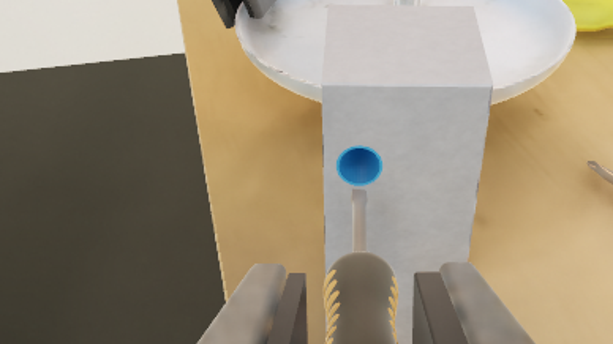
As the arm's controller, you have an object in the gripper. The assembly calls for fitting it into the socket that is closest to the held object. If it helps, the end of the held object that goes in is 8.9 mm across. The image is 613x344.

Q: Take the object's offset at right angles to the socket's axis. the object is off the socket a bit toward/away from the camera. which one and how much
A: toward, 2.0 mm

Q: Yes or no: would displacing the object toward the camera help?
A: No

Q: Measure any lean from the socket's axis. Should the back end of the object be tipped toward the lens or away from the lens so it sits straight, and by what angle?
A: Away from the lens, 11°
